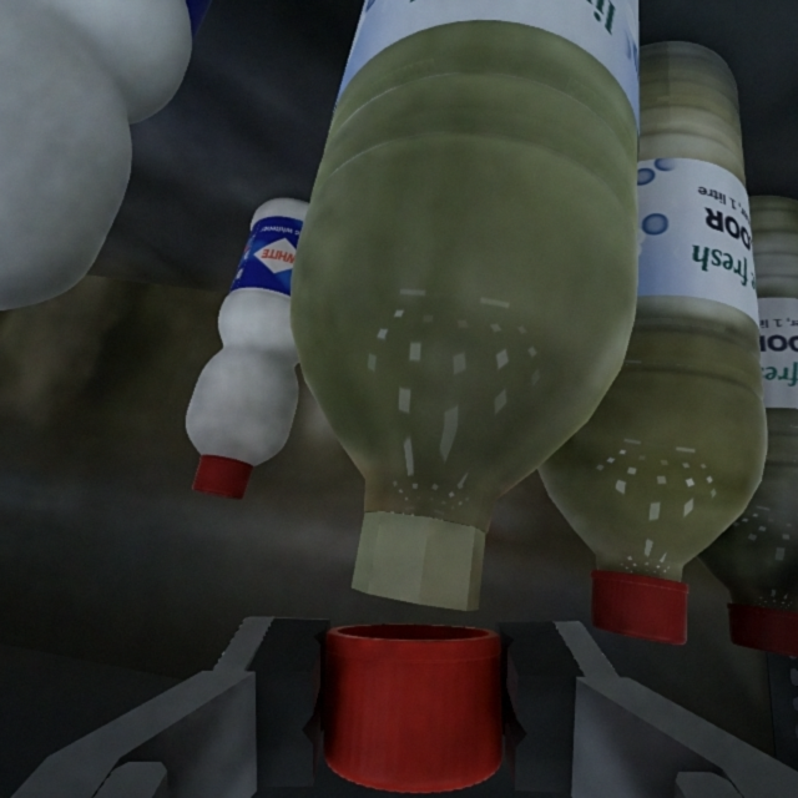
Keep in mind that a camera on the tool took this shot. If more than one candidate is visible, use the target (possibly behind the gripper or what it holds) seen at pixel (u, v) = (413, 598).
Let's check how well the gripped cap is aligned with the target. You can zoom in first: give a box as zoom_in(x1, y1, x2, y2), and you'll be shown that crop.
zoom_in(300, 488, 610, 798)
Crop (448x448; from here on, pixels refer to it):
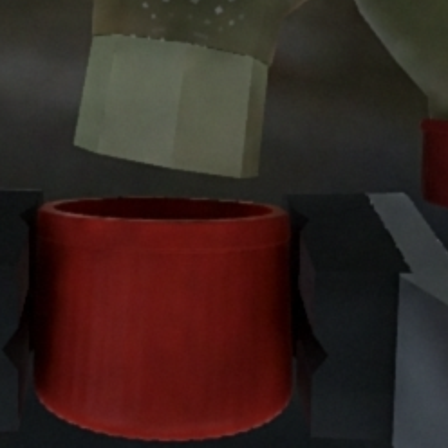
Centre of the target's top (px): x=163, y=160
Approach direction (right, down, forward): [0.16, -0.93, 0.33]
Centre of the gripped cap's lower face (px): x=162, y=207
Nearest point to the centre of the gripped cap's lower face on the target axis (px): x=158, y=198
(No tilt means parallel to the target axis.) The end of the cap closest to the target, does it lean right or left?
It leans left.
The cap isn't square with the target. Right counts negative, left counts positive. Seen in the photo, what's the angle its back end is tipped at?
-9°
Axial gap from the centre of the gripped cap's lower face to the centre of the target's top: 4.8 mm
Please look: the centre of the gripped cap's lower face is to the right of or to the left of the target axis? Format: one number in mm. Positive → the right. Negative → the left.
0.7
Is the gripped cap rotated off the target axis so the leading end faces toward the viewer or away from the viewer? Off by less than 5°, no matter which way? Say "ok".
ok
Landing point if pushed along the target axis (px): x=168, y=165
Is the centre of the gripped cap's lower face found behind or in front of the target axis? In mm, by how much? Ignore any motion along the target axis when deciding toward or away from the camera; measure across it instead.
Hard to tell from this view: somewhere between 16.0 mm in front and 3.0 mm behind. I'd look again from closer, or from another side.
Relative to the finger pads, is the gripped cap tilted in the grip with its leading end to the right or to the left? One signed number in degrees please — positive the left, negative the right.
0
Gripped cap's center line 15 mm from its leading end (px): x=162, y=351
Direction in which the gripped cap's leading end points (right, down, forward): [0.01, -0.93, 0.36]
